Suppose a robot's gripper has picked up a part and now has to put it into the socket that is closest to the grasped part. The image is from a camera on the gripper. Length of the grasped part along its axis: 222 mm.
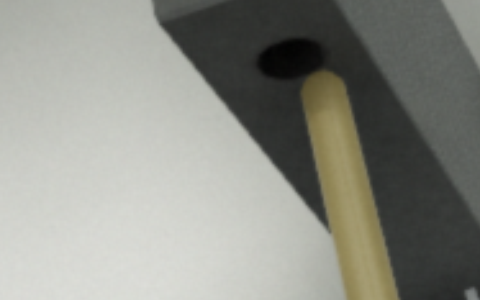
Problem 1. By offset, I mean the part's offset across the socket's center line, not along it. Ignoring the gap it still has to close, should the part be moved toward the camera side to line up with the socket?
Yes
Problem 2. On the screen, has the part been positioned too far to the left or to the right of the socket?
It has been positioned too far to the right.
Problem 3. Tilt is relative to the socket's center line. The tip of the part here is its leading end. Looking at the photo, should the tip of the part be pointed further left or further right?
It should be pointed further right.
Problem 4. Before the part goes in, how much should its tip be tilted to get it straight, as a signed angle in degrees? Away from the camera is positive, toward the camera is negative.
-2°
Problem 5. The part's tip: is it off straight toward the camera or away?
Away, by 2°.
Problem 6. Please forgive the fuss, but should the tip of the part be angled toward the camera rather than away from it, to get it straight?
Yes
